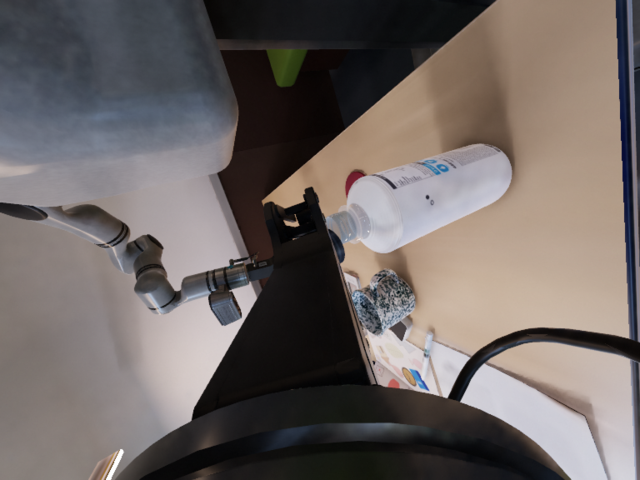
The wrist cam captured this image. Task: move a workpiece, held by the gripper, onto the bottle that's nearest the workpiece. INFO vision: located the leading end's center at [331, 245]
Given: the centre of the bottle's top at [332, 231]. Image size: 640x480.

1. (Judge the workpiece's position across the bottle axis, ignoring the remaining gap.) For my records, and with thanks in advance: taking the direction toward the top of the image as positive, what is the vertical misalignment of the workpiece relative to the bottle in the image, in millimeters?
-11 mm
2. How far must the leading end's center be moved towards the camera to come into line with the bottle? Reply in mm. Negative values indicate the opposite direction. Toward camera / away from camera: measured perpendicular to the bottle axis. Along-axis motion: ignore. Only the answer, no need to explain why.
2
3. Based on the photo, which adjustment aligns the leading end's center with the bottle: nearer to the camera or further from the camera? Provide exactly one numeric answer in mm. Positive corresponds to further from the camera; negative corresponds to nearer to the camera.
-2
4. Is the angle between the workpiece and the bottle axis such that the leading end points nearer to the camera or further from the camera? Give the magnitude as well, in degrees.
7.8° further
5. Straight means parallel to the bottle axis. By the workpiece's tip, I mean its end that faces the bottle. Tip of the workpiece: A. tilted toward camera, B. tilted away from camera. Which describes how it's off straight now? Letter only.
B
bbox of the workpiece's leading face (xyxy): [319, 227, 345, 263]
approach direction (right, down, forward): [0.86, -0.34, 0.37]
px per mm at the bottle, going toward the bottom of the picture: 1.3
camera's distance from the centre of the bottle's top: 17.1 cm
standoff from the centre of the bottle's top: 4 mm
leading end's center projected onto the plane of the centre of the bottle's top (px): [336, 244]
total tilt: 9.3°
